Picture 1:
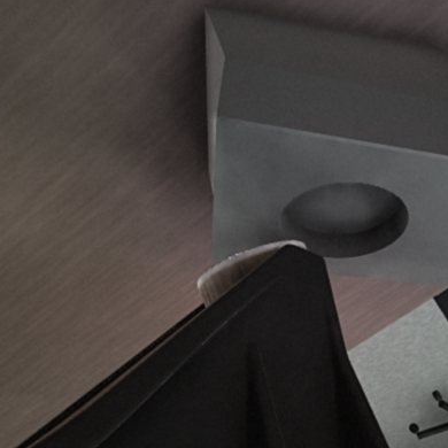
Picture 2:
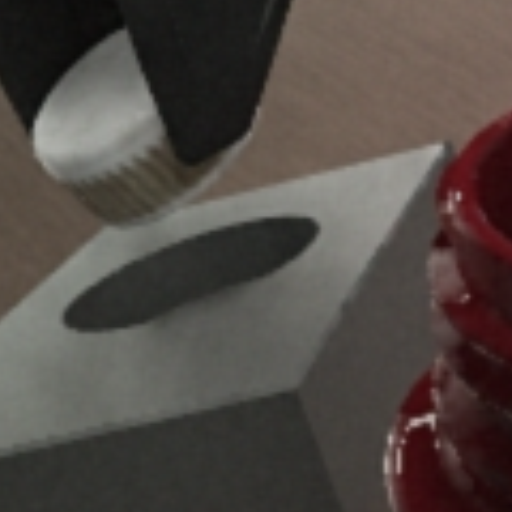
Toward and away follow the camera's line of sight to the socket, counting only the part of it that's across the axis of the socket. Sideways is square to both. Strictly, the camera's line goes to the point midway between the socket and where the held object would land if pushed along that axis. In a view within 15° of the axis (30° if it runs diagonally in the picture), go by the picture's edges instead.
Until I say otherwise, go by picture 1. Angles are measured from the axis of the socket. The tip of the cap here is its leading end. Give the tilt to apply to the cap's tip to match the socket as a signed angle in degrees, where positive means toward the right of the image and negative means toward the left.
+22°
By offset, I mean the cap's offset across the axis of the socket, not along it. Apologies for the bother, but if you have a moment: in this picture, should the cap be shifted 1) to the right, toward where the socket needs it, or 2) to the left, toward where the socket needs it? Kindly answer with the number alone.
1
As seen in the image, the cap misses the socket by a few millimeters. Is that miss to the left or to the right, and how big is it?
To the left, 25.0 mm
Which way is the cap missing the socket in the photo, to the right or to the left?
It's missing it to the left.
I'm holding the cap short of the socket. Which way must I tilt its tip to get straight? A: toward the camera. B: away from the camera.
B
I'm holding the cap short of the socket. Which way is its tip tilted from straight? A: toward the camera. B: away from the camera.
A
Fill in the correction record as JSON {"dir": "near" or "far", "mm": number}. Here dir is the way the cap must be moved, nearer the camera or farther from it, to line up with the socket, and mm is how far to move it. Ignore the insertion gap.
{"dir": "near", "mm": 2.6}
